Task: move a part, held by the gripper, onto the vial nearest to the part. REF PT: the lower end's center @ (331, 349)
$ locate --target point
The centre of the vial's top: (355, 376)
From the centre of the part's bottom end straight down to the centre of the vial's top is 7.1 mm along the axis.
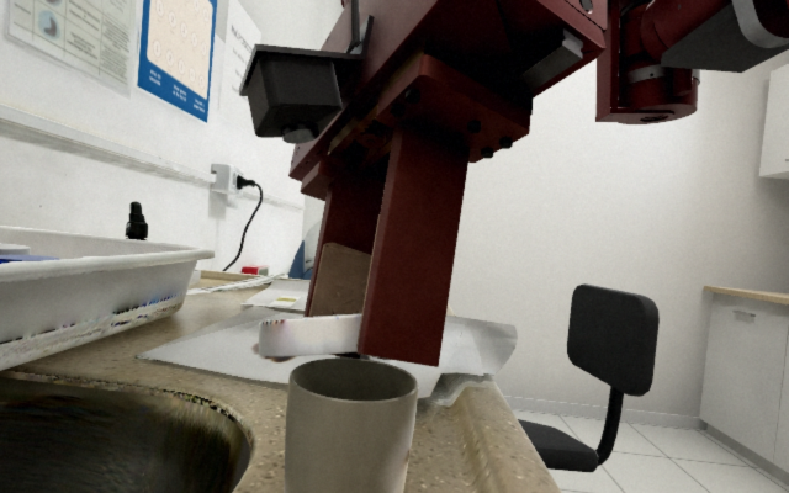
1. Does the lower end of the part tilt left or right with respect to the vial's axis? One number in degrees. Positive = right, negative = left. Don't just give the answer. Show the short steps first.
Lower end at (331, 349)
10 mm back along its center line: (330, 316)
If it were straight, that would be at (334, 316)
The difference has a component of 4.6 px left
At about 3.26 px/mm, that's 4.6 / 3.26 = 1.4 mm
Its tail end leans asin(1.4 / 10) = 8° that way, so its lower end points right
So: 8

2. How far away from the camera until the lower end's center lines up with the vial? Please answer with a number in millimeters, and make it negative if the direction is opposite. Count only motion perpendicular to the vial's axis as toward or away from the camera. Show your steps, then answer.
Lower end at (331, 349), vial at (355, 376)
Gap along the axis ≈ 7.1 mm
Pushed straight on, it lands at (329, 372)
Its miss has a component of 2.7 px farther from the camera
Scale that way ≈ 1.08 px/mm
Offset = 2.7 / 1.08 = 2.5 mm
So: -2.5

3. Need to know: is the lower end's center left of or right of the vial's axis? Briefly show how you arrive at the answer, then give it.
Lower end at (331, 349), vial at (355, 376)
Gap along the axis ≈ 7.1 mm
Pushed straight on, it lands at (329, 372)
Its miss has a component of 26.0 px left
Scale that way ≈ 3.29 px/mm
Offset = 26.0 / 3.29 = 7.9 mm
So: Left

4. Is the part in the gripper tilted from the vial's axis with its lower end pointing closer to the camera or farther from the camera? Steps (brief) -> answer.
If it were straight, the part would be seen about 75° from end-on
It's seen about 87° from end-on
Its tail end leans 87 - 75 = 12° farther from the camera, so its lower end points closer to the camera
So: Closer
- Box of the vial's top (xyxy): [289, 357, 418, 401]
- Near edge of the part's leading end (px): (326, 354)
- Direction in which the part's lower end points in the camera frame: [0.06, 0.98, -0.17]
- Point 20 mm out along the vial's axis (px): (361, 311)
